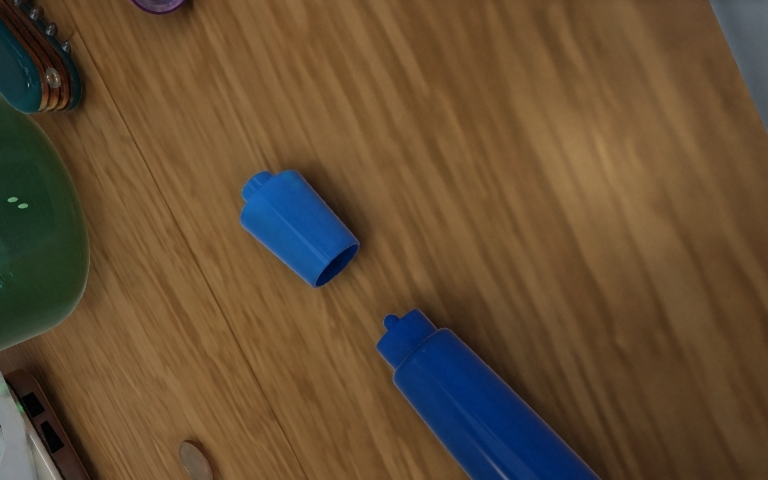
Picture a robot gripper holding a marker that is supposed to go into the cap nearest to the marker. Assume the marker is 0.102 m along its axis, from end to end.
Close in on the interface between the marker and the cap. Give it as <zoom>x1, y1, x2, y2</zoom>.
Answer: <zoom>260, 130, 610, 480</zoom>
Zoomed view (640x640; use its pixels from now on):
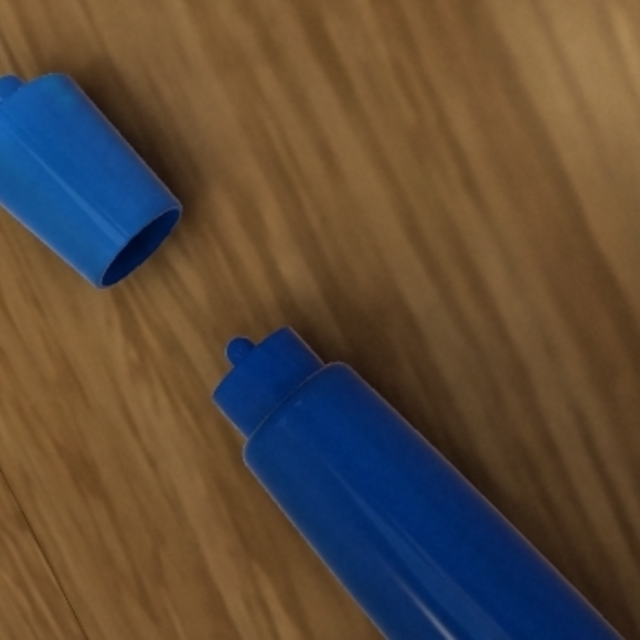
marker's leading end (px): (230, 340)
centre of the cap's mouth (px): (141, 247)
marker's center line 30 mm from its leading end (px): (417, 545)
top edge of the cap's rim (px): (179, 209)
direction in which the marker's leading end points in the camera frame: [-0.66, -0.67, 0.33]
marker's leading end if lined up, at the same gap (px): (232, 338)
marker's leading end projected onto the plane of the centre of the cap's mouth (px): (139, 249)
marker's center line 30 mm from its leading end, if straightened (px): (422, 532)

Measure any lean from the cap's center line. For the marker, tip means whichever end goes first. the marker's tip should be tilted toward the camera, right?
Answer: yes

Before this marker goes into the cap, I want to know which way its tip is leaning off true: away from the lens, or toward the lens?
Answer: Away from the lens
